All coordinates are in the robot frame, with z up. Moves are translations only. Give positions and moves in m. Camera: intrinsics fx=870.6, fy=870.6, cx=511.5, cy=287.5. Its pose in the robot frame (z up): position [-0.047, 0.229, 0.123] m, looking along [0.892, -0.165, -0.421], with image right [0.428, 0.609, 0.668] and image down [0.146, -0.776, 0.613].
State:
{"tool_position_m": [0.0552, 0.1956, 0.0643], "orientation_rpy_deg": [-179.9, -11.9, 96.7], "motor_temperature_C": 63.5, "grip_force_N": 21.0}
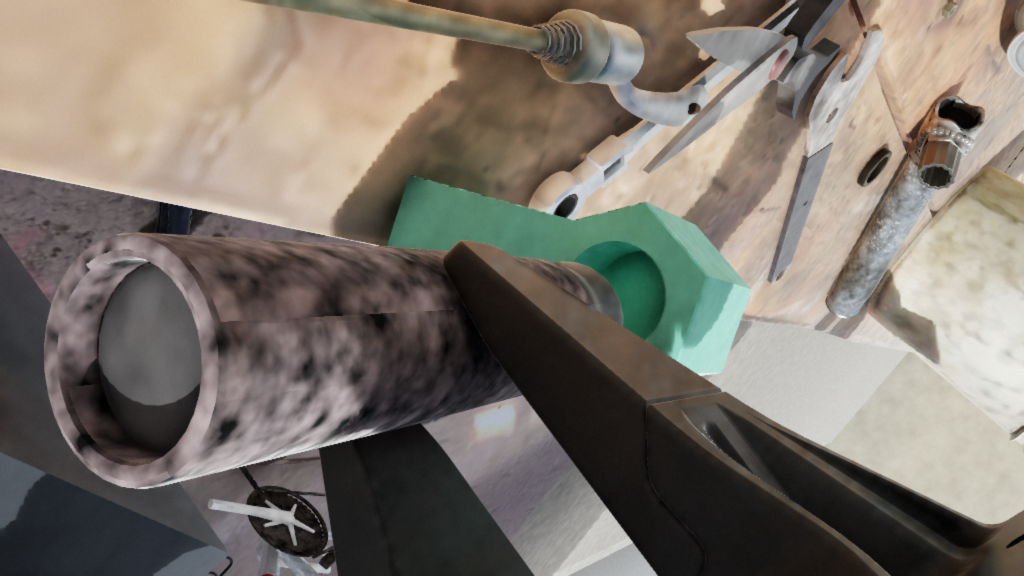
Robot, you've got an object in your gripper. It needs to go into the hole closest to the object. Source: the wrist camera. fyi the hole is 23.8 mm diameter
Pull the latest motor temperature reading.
63.5 C

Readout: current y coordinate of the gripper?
0.1956
